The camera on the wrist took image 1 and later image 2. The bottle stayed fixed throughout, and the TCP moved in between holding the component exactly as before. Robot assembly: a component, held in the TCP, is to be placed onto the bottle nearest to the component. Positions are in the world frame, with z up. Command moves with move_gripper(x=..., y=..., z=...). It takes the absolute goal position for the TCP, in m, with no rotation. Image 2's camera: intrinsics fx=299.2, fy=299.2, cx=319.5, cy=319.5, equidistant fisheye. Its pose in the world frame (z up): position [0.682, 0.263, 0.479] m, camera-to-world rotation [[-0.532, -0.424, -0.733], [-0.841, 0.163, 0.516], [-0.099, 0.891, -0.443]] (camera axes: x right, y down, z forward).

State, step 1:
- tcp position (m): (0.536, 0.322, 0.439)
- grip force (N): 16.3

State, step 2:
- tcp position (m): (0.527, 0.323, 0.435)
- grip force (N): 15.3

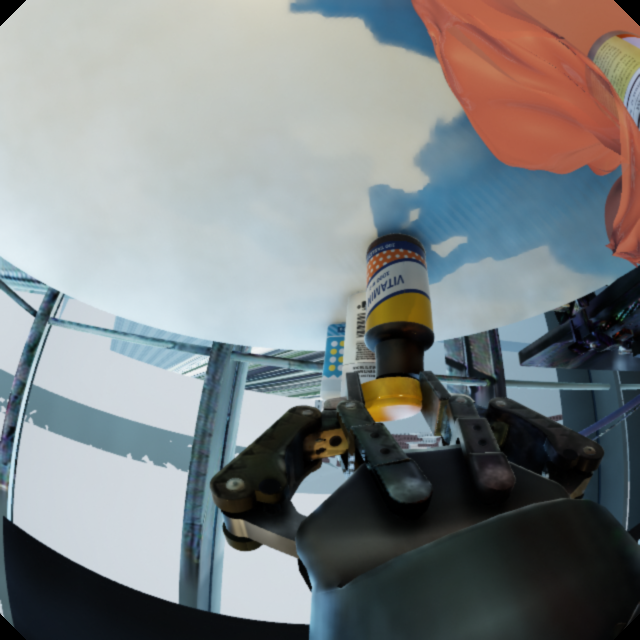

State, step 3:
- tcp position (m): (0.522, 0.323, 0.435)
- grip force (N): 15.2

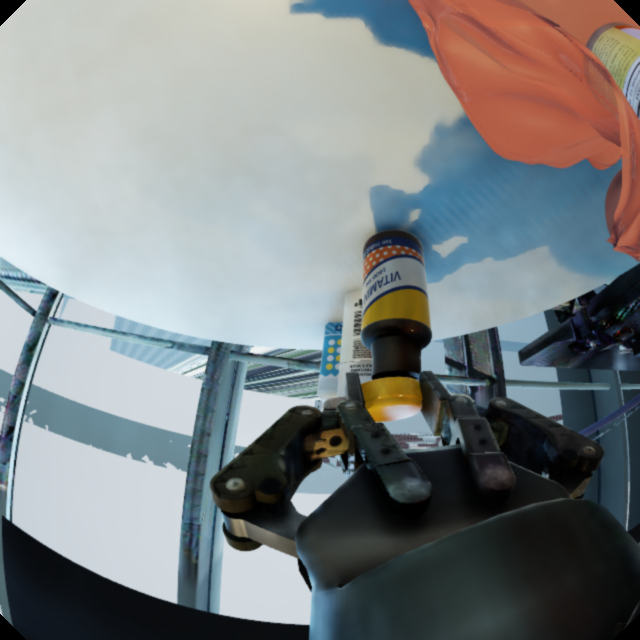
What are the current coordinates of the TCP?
(0.522, 0.323, 0.435)
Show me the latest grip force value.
15.2 N
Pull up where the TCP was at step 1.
(0.536, 0.322, 0.439)
